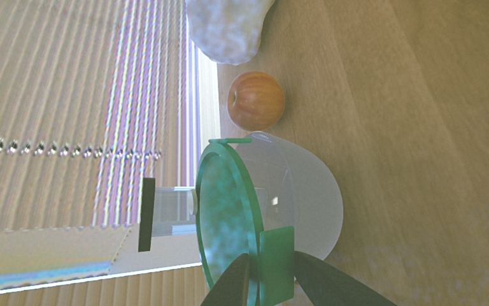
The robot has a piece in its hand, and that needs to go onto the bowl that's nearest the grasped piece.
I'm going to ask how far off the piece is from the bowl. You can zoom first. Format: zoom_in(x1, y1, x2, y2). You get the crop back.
zoom_in(110, 6, 410, 306)
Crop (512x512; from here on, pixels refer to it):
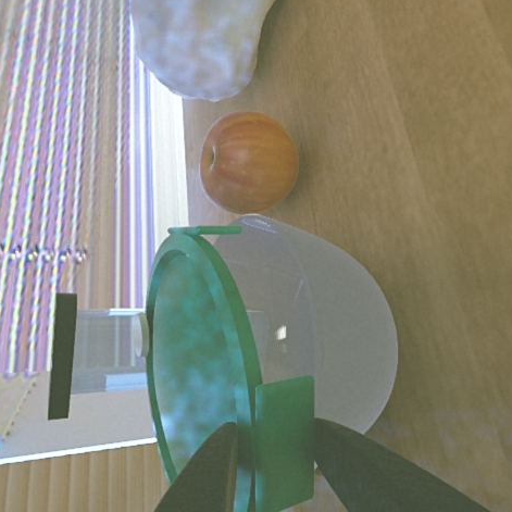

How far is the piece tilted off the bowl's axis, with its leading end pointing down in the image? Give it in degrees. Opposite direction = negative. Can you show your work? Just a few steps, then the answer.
Leading end at (223,369)
30 mm back along its center line: (168,379)
If it were straight, that would be at (167,373)
The difference has a component of 6.4 px down in the image
At about 2.16 px/mm, that's 6.4 / 2.16 = 3.0 mm
Its tail end leans asin(3.0 / 30) = 6° that way, so its leading end points up in the image
Answer: -6

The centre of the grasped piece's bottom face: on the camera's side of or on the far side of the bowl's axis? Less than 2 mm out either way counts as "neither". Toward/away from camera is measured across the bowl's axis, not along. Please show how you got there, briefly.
Leading end at (223,369), bowl at (237,341)
Gap along the axis ≈ 9.2 mm
Pushed straight on, it lands at (239,368)
Its miss has a component of 0.4 px towards the camera
Scale that way ≈ 0.82 px/mm
Offset = 0.4 / 0.82 = 0.5 mm
Answer: neither

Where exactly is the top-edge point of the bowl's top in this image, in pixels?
(231,220)

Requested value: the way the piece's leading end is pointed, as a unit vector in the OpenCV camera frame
[0.90, -0.03, 0.44]

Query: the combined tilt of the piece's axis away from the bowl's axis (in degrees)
6°

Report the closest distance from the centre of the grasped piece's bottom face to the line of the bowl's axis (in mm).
13.9 mm
